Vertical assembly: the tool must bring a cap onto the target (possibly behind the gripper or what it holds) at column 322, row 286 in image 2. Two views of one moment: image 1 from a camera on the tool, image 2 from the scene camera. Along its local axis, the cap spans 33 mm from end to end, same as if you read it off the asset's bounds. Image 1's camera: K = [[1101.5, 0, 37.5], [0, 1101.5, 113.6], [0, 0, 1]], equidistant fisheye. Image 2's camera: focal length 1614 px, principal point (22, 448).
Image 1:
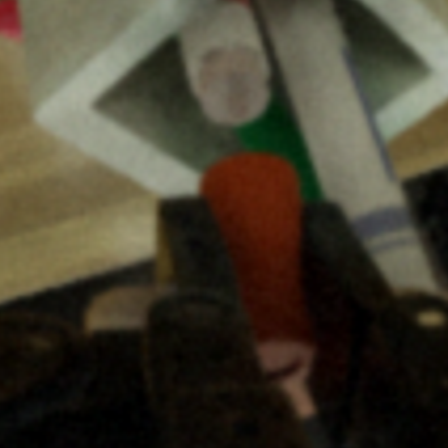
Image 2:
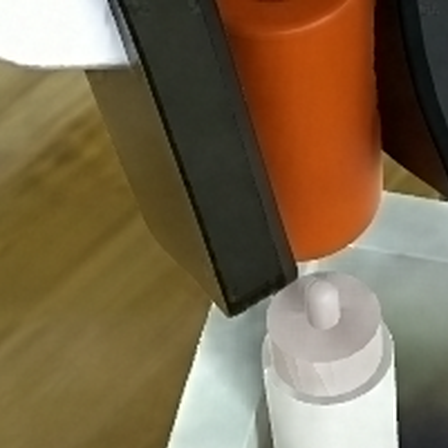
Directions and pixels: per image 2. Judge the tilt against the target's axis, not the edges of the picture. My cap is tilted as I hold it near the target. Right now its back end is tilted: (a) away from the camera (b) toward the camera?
b
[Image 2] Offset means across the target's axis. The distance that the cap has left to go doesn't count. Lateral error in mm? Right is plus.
-3.3 mm
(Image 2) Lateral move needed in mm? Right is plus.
3.3 mm
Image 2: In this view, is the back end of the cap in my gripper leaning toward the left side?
Yes
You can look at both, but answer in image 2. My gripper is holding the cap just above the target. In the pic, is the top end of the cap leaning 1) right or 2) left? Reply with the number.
2
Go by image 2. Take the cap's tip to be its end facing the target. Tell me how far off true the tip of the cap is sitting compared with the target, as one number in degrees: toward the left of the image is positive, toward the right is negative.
-4.9°
